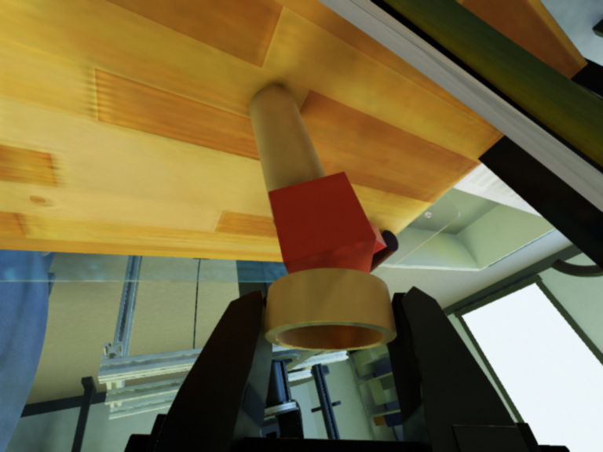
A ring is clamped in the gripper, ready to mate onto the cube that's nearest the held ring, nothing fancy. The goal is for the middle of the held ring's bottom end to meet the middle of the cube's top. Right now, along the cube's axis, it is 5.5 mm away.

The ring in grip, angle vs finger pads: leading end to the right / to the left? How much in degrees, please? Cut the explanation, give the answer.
0°

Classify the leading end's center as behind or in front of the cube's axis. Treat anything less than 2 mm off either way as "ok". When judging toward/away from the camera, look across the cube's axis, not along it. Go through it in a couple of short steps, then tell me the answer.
Leading end at (327,293), cube at (332,270)
Gap along the axis ≈ 5.5 mm
Pushed straight on, it lands at (322,279)
Its miss has a component of 5.5 px away from the viewer
Scale that way ≈ 1.14 px/mm
Offset = 5.5 / 1.14 = 4.8 mm
=> behind

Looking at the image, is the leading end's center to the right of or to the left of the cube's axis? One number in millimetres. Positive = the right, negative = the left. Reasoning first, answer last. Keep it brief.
Leading end at (327,293), cube at (332,270)
Gap along the axis ≈ 5.5 mm
Pushed straight on, it lands at (322,279)
Its miss has a component of 11.8 px to the left
Scale that way ≈ 2.84 px/mm
Offset = 11.8 / 2.84 = 4.2 mm
=> -4.2

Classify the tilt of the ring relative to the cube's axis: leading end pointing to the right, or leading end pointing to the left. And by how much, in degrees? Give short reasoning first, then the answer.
Leading end at (327,293)
10 mm back along its center line: (328,323)
If it were straight, that would be at (335,322)
The difference has a component of 7.4 px to the left
At about 3.07 px/mm, that's 7.4 / 3.07 = 2.4 mm
Its back end leans asin(2.4 / 10) = 14° that way, so its leading end points to the right
=> 14° right

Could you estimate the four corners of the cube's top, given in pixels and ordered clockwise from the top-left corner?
(282,263), (378,236), (369,276), (297,296)

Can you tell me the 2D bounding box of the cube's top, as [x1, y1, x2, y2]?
[282, 236, 378, 296]

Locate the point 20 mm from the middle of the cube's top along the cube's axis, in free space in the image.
(352,329)

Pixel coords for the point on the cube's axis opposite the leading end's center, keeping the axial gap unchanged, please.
(337,285)
